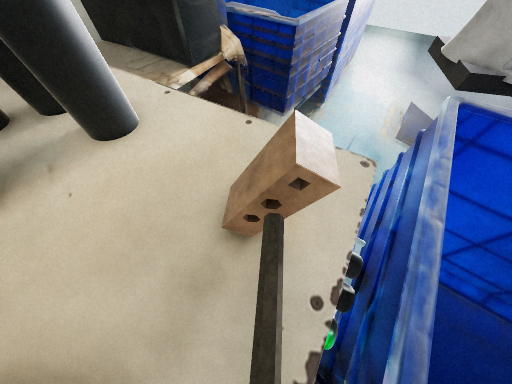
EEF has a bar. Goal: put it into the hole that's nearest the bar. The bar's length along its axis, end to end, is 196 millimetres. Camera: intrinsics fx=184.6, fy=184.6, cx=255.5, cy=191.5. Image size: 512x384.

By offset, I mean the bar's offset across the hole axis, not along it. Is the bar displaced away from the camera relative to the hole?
No
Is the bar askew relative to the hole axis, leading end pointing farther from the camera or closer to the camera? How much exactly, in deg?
0.6° farther
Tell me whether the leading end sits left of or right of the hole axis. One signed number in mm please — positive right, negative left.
2.0
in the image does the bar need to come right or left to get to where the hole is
left
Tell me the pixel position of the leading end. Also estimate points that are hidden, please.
(274, 217)
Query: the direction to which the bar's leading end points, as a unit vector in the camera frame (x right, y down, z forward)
[0.10, -0.81, 0.57]
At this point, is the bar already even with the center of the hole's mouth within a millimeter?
no
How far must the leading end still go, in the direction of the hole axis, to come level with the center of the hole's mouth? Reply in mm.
12.5 mm
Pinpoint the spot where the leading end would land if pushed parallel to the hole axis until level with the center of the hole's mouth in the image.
(275, 196)
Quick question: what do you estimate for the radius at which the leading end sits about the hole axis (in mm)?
8.4
